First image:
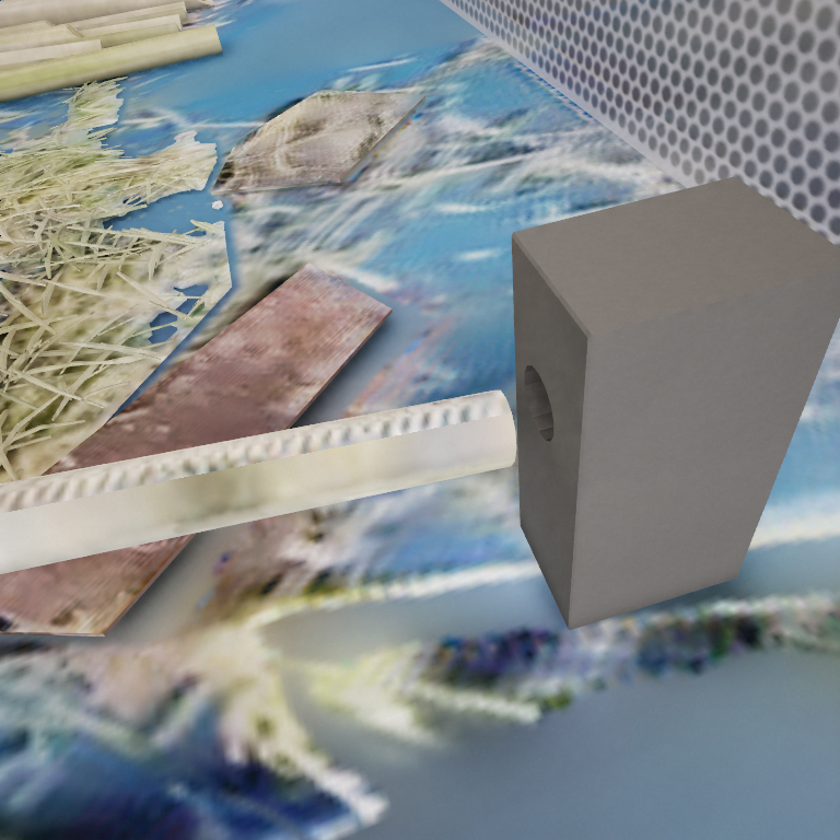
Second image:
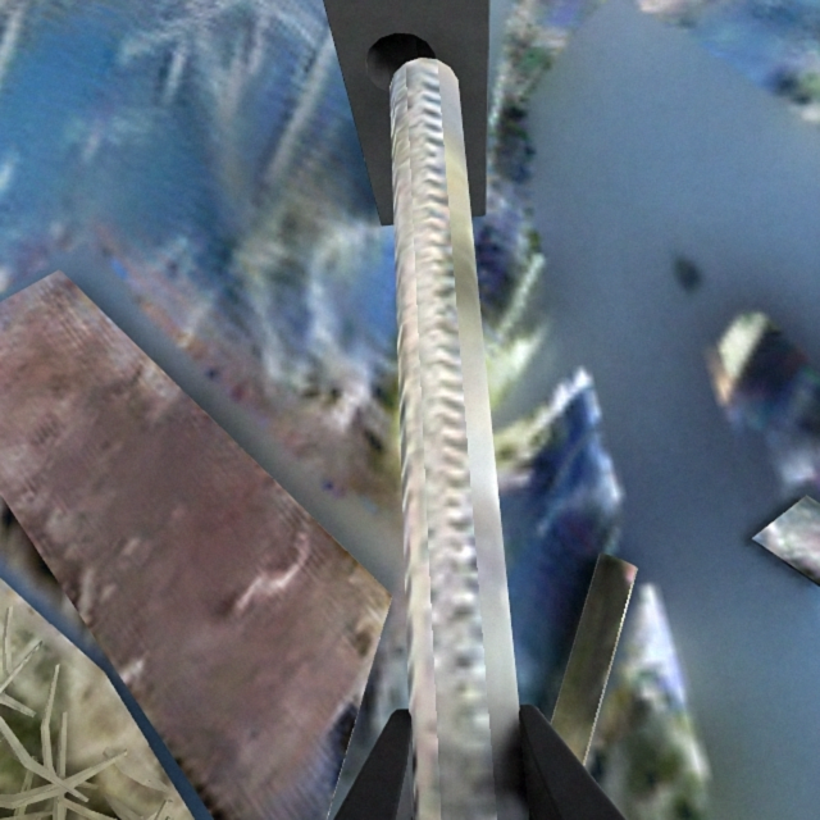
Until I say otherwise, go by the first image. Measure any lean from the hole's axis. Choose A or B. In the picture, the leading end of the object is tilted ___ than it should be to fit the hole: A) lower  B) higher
A

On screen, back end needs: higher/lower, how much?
Lower, 4.3°

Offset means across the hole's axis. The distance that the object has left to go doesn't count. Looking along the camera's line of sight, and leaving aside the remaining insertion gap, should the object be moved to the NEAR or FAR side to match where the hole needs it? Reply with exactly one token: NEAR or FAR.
FAR

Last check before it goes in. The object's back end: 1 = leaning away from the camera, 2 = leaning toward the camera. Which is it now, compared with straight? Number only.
2

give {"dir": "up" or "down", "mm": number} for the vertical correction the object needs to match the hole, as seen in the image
{"dir": "up", "mm": 3.4}
